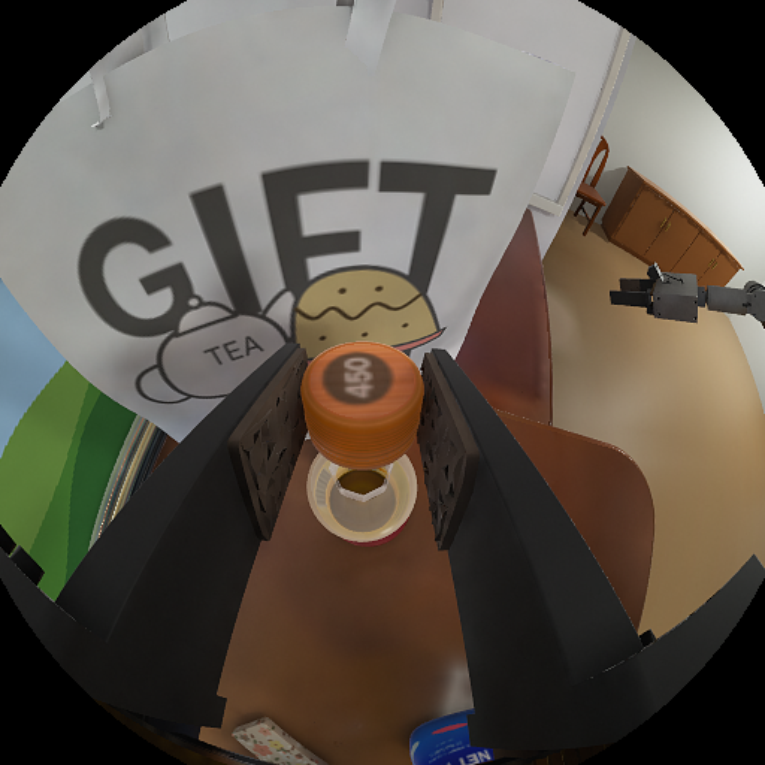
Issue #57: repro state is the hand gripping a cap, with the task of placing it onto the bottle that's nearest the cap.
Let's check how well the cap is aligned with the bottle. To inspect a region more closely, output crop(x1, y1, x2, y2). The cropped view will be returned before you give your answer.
crop(240, 310, 470, 540)
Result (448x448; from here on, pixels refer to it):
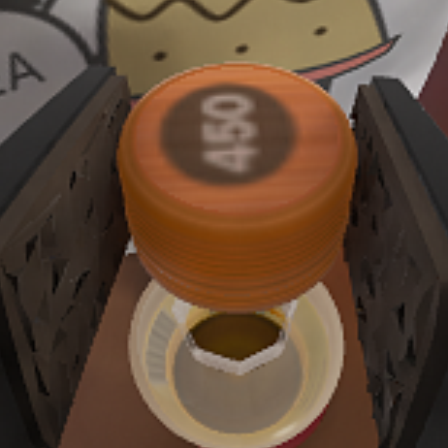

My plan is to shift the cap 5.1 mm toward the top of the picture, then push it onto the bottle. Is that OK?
No. That move goes the wrong way. Swing the cap's upper end 16° toward the bottom of the picture, pivoting on its leading end. Shift the cap 5.1 mm toward the bottom of the picture. Then push it straight on.

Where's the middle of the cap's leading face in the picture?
(237, 219)

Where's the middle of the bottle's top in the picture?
(235, 306)

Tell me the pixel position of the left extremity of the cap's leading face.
(133, 216)

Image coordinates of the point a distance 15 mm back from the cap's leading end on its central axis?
(237, 151)

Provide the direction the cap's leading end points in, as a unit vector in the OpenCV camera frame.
[-0.05, 0.69, 0.72]

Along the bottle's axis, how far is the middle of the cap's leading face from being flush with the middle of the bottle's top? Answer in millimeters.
Can't tell exactly from nearly end-on: roughly 33 to 46 mm. A look from the side would help.

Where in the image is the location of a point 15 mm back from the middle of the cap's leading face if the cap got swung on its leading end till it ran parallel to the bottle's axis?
(237, 177)

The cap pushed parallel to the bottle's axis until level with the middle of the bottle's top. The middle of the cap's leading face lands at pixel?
(238, 283)
